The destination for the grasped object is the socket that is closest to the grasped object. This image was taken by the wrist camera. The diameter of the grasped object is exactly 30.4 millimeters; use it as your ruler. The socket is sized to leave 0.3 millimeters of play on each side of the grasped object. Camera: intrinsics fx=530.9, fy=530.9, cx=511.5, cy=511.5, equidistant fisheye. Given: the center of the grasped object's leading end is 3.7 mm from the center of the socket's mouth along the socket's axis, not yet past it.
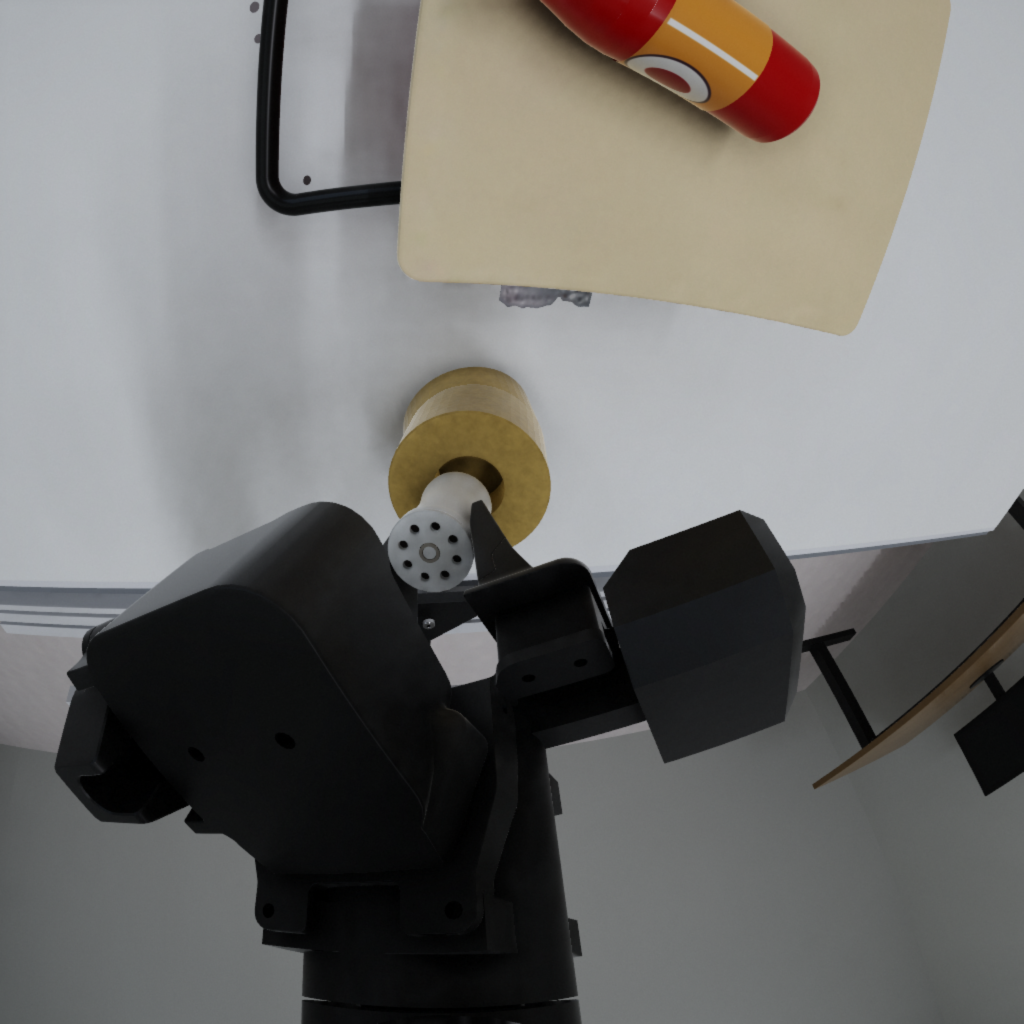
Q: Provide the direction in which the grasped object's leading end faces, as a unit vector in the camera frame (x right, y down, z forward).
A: [0.07, -0.30, 0.95]
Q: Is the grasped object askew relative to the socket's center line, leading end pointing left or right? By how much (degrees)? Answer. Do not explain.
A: right, 6°
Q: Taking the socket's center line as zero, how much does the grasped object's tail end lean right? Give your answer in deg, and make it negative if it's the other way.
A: -6
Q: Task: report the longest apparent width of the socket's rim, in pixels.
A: 72 px
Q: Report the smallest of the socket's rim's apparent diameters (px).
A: 64 px
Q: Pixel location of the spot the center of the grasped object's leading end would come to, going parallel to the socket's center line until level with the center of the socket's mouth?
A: [457, 501]
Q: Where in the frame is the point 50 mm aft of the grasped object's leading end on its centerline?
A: [432, 547]
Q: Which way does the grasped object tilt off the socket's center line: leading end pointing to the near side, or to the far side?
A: far side
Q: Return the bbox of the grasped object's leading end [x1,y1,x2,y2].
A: [422, 470, 491, 538]
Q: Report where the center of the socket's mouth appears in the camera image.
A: [468, 489]
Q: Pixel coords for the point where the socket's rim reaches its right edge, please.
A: [504, 495]
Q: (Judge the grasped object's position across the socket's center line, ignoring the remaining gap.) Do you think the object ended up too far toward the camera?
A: No
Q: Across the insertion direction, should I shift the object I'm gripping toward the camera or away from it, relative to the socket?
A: I should shift it toward the camera.
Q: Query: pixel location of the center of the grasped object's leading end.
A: [457, 505]
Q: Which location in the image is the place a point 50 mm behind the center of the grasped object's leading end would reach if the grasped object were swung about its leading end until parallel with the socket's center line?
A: [444, 573]
